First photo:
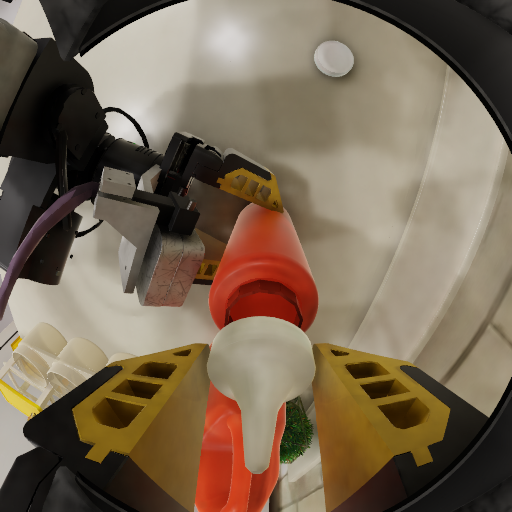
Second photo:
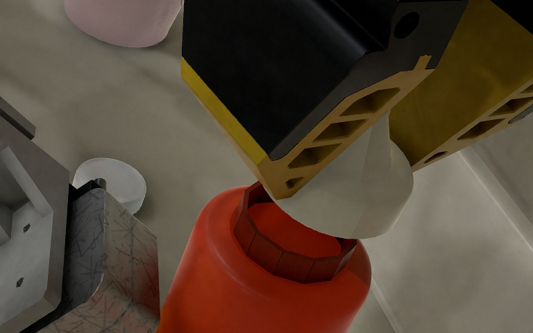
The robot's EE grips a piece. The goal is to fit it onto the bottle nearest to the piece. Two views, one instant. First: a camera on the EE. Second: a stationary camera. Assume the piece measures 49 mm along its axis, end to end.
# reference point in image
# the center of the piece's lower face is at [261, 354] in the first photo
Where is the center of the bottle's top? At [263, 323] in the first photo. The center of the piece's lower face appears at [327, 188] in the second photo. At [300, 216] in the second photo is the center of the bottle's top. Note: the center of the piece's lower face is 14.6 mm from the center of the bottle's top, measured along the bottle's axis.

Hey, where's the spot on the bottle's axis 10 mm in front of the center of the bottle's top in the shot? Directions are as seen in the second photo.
[313, 190]
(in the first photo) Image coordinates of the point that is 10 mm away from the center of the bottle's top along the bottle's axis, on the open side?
[263, 338]
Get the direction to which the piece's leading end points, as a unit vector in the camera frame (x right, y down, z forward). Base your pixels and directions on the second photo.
[-0.31, 0.76, 0.57]
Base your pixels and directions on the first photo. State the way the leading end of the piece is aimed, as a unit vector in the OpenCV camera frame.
[0.04, -0.38, 0.92]
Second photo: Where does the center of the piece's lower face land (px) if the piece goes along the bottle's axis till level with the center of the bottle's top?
[308, 227]
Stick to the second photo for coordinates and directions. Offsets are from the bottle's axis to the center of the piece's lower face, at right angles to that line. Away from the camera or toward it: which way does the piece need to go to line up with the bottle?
away
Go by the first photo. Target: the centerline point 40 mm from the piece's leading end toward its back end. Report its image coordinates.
[257, 444]
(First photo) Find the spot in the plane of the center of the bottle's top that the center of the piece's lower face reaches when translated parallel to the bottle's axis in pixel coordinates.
[262, 331]
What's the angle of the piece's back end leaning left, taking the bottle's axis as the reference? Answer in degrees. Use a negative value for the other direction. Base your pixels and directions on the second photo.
1
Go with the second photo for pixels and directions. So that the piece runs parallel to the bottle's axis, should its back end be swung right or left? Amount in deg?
Right, 1°
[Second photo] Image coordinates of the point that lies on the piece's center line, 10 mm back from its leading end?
[341, 160]
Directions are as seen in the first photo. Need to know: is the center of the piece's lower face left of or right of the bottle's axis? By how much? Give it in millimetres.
Left, 1 mm
